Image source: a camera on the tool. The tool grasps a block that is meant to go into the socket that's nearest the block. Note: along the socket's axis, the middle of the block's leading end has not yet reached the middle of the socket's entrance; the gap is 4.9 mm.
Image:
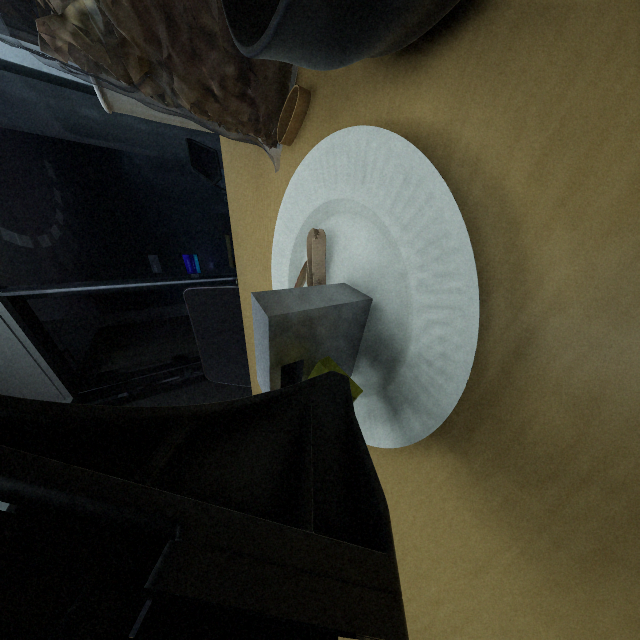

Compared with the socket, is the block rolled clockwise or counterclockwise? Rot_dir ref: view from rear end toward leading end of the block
clockwise
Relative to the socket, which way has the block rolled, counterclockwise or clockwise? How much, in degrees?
clockwise, 14 degrees
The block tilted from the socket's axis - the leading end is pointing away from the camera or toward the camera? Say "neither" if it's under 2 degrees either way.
toward
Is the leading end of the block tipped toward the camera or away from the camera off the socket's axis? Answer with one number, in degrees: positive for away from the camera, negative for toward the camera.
-18
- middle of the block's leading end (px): (315, 370)
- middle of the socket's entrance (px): (291, 379)
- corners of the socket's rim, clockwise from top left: (280, 366), (304, 358), (301, 390), (280, 398)
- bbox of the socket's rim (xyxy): [280, 358, 304, 398]
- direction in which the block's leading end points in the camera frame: [-0.66, -0.61, 0.43]
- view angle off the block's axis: 74 degrees
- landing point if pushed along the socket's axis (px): (312, 365)
